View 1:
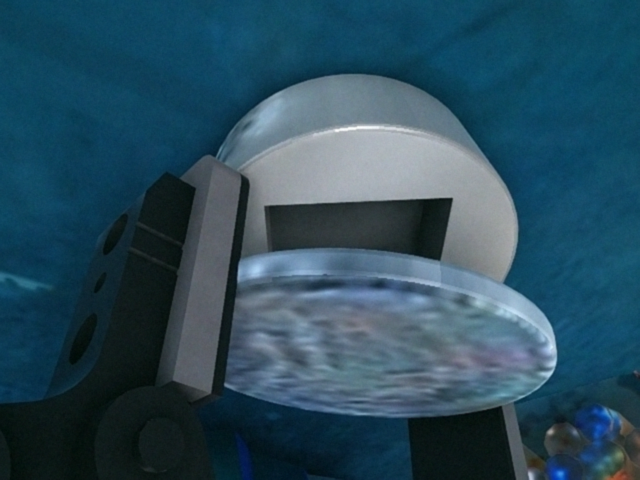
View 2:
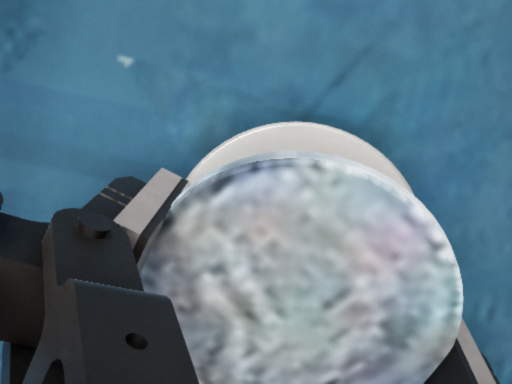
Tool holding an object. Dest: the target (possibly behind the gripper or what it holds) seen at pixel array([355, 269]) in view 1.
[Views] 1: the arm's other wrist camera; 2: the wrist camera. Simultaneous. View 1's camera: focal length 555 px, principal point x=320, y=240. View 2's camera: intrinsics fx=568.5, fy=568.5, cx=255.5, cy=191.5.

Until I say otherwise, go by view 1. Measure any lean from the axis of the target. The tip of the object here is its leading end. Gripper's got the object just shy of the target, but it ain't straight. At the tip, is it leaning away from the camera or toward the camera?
Toward
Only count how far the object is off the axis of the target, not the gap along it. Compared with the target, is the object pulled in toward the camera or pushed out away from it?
Pushed out
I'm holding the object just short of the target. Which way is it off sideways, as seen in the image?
Left.
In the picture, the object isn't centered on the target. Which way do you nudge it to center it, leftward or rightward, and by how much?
Rightward, 1.9 mm
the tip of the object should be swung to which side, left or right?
left
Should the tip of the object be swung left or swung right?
It should be swung left.
